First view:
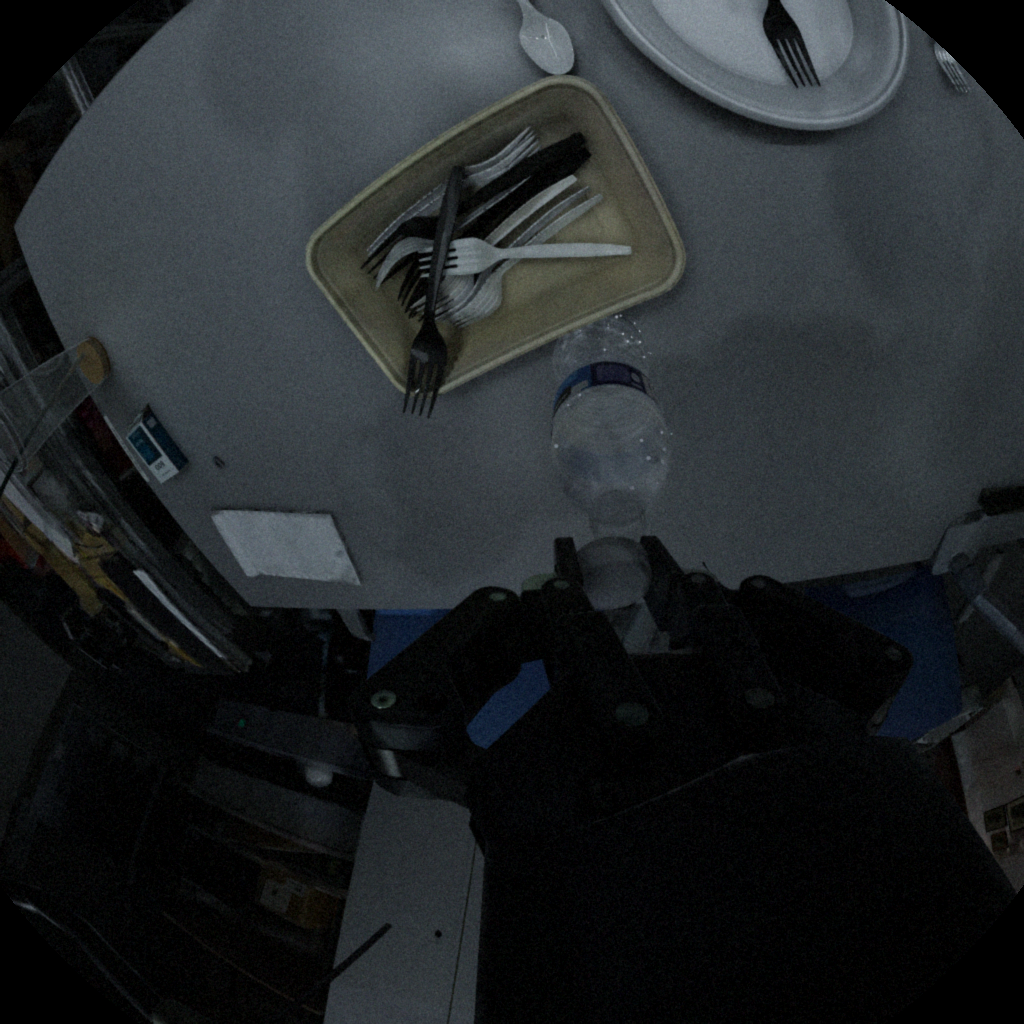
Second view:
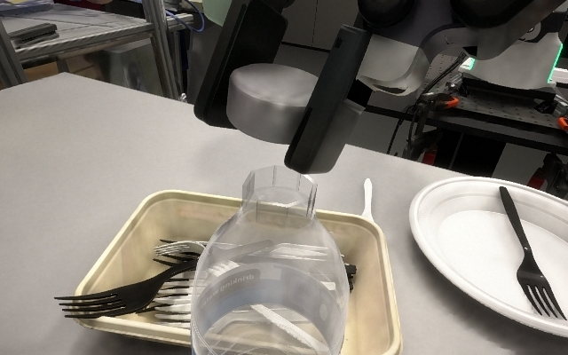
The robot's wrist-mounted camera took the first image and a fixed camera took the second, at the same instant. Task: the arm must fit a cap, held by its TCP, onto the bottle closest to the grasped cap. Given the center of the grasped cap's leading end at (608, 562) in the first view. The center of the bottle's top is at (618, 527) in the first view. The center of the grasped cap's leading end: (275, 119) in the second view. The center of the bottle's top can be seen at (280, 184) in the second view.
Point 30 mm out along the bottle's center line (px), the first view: (621, 585)
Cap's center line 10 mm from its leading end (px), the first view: (612, 583)
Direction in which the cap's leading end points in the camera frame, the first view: [0.01, -0.68, 0.73]
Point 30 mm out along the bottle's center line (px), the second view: (289, 94)
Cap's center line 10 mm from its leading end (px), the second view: (281, 88)
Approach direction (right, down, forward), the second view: [-0.08, 0.84, 0.53]
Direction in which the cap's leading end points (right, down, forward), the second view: [-0.18, 0.80, 0.58]
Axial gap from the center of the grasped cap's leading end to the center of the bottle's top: 20.4 mm
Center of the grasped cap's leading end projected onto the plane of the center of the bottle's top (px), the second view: (271, 177)
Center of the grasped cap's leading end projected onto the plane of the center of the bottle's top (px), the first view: (607, 524)

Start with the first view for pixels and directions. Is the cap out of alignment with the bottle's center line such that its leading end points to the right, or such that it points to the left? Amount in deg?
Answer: 6° left

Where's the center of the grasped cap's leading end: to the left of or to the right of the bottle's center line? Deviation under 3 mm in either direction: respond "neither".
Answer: Left

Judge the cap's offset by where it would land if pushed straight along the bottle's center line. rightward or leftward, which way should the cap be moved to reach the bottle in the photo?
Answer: rightward

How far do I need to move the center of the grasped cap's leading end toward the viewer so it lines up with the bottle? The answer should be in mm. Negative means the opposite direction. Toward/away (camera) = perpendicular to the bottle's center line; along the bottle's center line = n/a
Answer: -2.2
